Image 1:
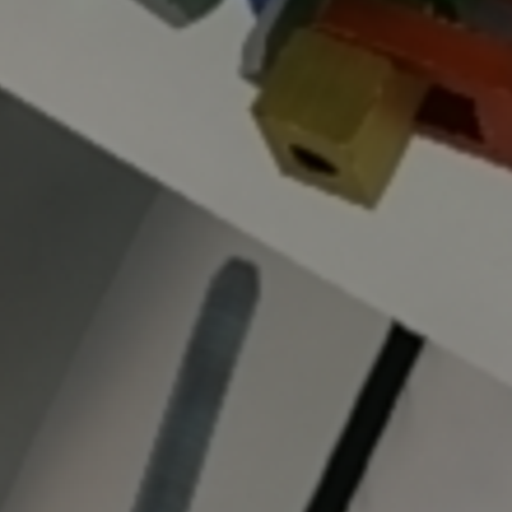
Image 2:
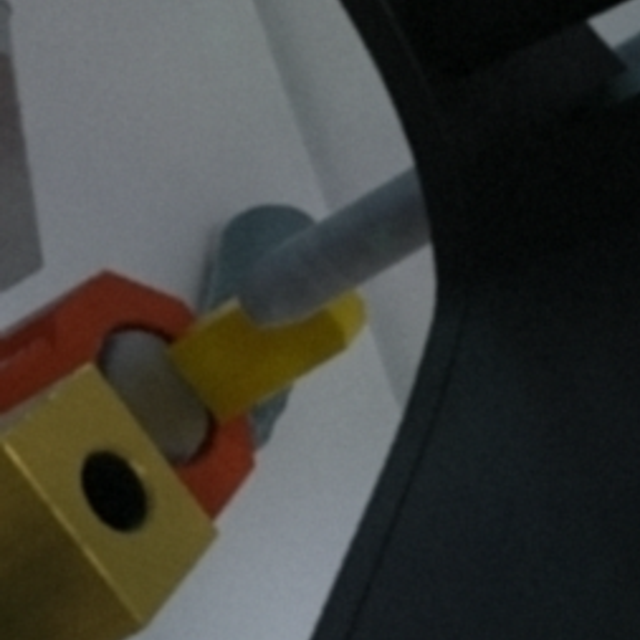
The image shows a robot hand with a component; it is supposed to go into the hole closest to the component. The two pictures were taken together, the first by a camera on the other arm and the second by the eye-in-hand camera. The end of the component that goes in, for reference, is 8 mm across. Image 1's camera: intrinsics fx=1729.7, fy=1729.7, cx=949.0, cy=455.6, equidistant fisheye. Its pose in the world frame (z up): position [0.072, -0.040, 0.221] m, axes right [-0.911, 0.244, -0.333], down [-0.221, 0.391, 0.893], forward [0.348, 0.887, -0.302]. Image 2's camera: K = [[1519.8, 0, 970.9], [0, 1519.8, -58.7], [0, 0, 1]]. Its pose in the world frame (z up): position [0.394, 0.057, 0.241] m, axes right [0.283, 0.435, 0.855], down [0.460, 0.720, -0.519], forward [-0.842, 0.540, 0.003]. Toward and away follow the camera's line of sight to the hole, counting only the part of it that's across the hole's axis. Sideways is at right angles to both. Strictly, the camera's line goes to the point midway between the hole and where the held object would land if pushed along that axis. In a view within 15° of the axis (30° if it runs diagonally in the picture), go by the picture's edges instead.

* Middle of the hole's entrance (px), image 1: (312, 162)
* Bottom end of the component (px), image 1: (244, 262)
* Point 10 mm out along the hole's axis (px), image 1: (284, 216)
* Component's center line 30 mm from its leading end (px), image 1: (179, 452)
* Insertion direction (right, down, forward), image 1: [0.33, -0.89, 0.30]
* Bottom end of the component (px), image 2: (249, 307)
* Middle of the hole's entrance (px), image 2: (117, 489)
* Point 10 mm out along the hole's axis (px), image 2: (199, 439)
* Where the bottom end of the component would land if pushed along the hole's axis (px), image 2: (71, 415)
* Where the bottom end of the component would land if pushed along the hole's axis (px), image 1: (308, 139)
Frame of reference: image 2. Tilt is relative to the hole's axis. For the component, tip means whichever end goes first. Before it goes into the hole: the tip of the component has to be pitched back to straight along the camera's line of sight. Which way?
Away from the lens
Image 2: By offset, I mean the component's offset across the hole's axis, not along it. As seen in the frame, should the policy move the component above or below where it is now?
Below
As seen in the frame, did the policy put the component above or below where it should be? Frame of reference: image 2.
Above
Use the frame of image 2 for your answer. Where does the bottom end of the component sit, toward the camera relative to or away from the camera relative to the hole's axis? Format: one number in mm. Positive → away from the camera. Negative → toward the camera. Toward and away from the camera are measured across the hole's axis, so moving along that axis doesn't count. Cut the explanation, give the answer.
0.0
